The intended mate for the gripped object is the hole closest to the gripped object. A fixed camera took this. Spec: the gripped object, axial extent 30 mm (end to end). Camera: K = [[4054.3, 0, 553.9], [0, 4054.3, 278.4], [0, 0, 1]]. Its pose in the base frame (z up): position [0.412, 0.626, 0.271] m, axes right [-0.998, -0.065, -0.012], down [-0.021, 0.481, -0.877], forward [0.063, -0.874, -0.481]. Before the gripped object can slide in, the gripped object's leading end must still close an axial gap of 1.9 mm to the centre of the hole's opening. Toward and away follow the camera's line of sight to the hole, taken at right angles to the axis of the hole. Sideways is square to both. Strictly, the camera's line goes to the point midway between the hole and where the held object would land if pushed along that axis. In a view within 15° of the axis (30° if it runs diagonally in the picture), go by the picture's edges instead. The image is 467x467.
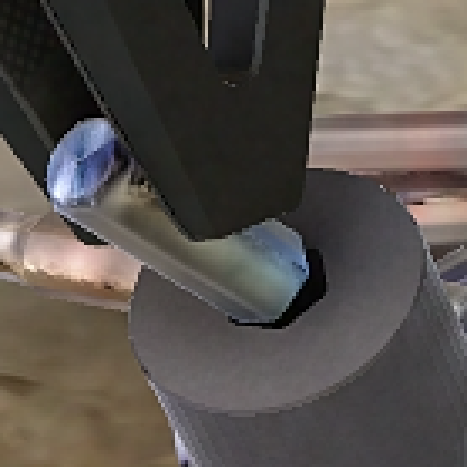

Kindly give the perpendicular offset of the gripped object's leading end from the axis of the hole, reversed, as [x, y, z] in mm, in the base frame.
[0.4, -0.8, 0.2]

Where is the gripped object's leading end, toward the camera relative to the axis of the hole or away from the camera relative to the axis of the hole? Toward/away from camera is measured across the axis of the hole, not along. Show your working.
Leading end at (272, 280), hole at (274, 285)
Gap along the axis ≈ 1.9 mm
Pushed straight in, it lands at (278, 291)
Its miss has a component of 6.4 px toward the camera
Scale that way ≈ 6.99 px/mm
Offset = 6.4 / 6.99 = 0.9 mm
So: Toward

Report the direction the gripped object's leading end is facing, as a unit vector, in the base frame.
[-0.56, -0.46, -0.70]

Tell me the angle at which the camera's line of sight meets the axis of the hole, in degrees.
43°

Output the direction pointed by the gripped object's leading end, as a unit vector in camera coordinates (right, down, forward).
[0.59, 0.40, 0.70]

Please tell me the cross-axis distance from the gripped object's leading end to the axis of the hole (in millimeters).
0.9 mm
